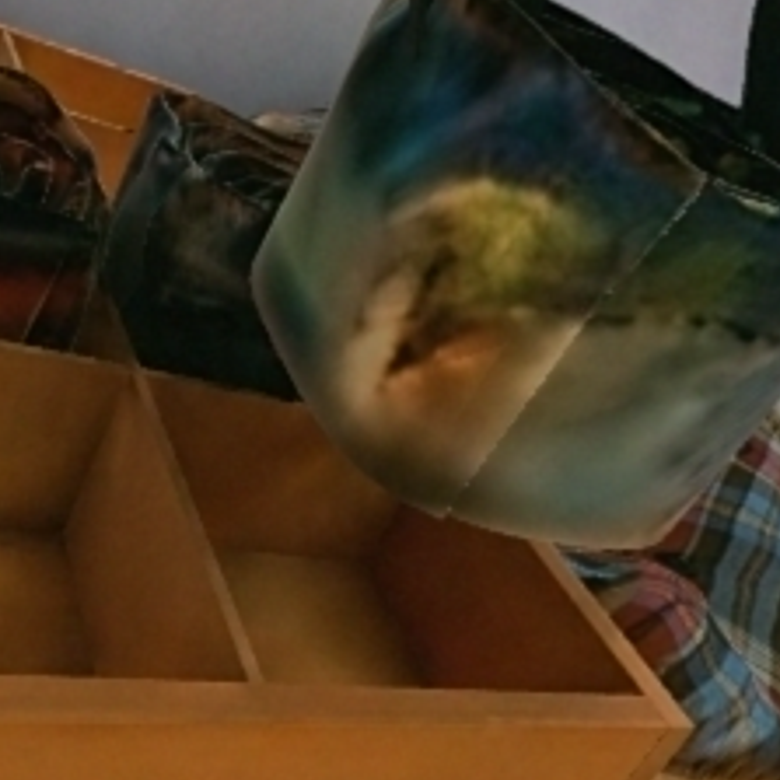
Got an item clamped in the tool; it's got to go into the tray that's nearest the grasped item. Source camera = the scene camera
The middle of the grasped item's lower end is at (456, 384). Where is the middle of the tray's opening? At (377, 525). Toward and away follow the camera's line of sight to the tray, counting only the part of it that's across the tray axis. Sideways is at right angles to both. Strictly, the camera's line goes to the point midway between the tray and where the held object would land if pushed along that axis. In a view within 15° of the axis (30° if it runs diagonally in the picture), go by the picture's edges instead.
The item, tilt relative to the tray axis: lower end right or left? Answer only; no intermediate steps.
left

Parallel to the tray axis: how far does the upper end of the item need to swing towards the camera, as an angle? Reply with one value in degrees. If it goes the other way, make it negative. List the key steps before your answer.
If it were straight, the item would be seen about 70° from end-on
It's seen about 65° from end-on
Its upper end leans 70 - 65 = 5° closer to the camera, so its lower end points farther from the camera
Answer: -5
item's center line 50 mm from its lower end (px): (609, 150)
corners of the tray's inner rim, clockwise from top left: (142, 373), (443, 431), (646, 699), (266, 687)
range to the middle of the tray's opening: 20.3 cm
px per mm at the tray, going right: 5.2
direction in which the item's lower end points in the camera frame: [-0.42, 0.79, 0.44]
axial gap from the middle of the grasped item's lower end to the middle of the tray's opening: 33.6 mm
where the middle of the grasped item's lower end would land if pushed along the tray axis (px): (375, 523)
